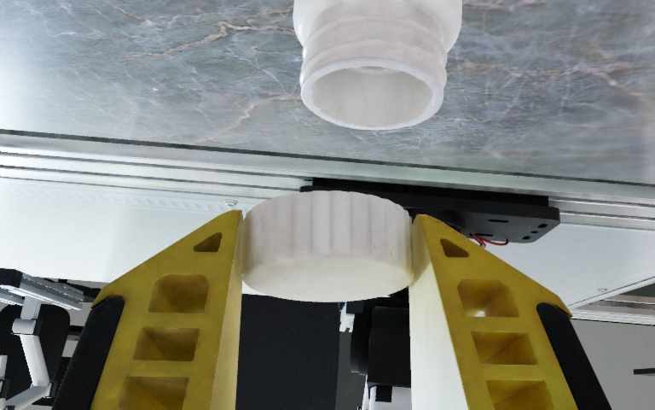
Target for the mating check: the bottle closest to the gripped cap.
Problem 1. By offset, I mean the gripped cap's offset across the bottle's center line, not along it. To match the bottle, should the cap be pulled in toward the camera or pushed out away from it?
Pulled in
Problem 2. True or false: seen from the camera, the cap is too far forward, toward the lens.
False
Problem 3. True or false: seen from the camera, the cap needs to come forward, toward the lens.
True
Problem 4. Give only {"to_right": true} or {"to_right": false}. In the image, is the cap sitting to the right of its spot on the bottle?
{"to_right": false}
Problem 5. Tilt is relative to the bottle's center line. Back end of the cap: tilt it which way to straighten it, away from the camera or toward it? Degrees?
Away from the camera, 5°
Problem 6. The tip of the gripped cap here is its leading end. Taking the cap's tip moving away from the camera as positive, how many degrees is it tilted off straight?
5°
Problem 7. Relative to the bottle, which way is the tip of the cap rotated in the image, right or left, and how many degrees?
Left, 5 degrees
